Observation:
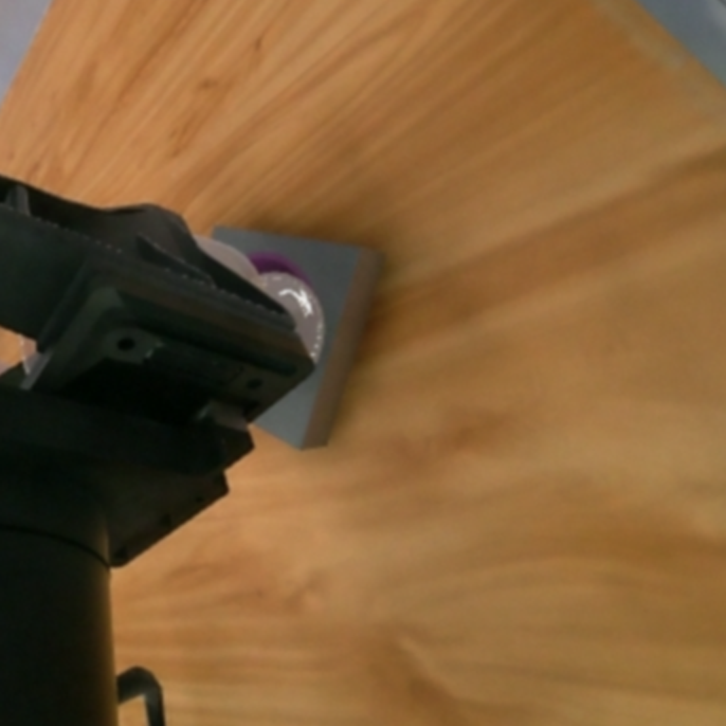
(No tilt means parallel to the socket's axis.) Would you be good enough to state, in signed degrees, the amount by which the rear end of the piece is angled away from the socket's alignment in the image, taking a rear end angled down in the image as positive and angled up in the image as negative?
-3°
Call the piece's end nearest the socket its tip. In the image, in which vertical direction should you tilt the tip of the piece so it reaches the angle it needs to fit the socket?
Up
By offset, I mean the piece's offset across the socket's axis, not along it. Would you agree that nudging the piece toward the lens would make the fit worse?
Yes
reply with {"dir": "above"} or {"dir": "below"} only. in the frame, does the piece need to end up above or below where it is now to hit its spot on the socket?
{"dir": "above"}
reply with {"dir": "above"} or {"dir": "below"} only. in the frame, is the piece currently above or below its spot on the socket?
{"dir": "below"}
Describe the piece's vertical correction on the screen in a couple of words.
Move it up
